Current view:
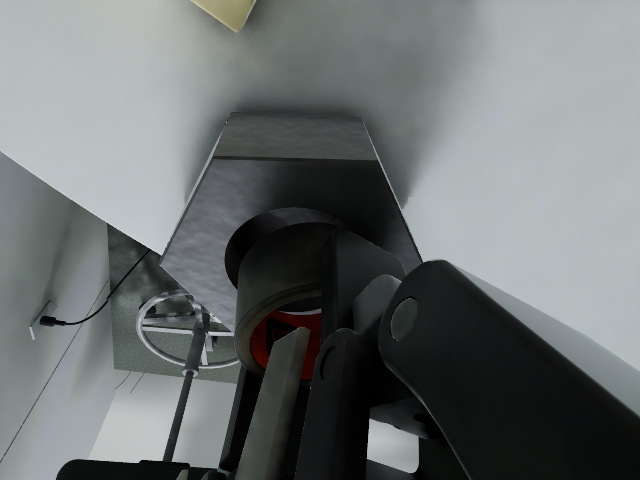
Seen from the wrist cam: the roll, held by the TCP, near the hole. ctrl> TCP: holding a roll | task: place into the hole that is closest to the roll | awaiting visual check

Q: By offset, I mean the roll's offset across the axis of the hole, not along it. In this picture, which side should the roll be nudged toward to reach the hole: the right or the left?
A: It should be nudged toward the left.

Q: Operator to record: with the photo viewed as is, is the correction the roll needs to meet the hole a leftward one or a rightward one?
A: Leftward

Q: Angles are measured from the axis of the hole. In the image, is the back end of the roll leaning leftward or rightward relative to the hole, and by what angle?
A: Rightward, 4°

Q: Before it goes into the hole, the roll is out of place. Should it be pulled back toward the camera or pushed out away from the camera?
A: Pulled back
